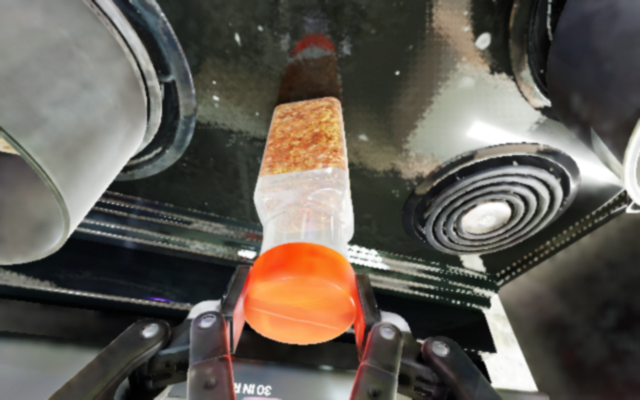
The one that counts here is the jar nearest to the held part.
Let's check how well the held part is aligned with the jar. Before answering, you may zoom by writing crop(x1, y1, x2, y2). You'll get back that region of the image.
crop(270, 180, 430, 340)
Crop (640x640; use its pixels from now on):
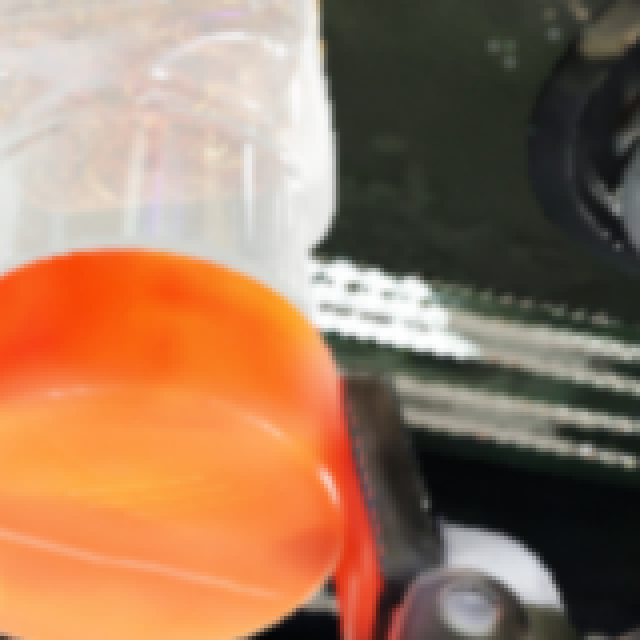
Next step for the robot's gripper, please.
Swing the held part's rear end 10° away from the camera, pivoting on its leading end. Then push it straight on.
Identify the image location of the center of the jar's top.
[135, 344]
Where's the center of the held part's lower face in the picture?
[131, 395]
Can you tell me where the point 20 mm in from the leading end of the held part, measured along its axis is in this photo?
[121, 527]
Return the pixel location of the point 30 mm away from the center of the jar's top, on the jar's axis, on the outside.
[123, 559]
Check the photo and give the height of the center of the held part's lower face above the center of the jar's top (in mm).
7.8 mm
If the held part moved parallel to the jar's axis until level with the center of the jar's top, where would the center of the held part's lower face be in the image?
[134, 344]
